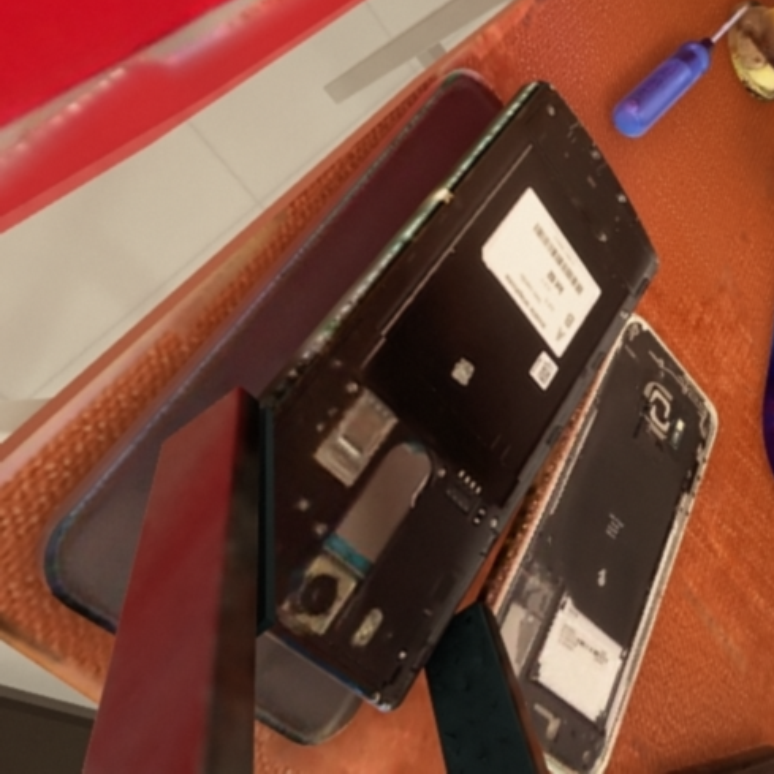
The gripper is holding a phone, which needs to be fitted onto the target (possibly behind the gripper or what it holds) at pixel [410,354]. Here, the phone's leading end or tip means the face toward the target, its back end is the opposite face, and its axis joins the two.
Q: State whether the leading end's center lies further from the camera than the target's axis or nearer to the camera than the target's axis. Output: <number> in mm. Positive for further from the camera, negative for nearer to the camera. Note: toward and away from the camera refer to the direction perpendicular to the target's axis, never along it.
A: 6.9
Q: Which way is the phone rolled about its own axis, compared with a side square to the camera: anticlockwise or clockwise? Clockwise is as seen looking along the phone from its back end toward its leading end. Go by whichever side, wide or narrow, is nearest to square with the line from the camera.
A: clockwise
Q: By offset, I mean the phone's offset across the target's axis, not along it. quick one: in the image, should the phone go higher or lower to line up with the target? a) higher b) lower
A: a
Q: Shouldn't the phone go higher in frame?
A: Yes
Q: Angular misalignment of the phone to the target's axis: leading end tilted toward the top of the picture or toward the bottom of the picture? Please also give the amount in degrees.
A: 8 deg up
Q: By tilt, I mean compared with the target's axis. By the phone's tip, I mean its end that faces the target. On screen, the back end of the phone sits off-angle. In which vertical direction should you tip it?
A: Up
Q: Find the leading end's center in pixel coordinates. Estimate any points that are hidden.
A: (459, 360)
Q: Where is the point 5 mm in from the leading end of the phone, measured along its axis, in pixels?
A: (471, 361)
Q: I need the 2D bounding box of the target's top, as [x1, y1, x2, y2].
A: [9, 52, 612, 767]
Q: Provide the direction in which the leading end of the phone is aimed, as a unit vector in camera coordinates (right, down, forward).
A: [-0.67, 0.00, 0.75]
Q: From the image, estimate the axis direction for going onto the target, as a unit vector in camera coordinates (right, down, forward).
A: [-0.67, 0.14, 0.73]
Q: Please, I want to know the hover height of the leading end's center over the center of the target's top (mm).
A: 12.6
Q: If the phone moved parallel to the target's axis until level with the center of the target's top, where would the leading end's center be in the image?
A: (431, 362)
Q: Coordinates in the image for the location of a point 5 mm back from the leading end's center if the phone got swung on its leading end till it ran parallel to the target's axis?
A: (471, 359)
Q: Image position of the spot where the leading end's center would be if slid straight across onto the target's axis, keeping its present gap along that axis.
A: (437, 351)
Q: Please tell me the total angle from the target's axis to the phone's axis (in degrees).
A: 8
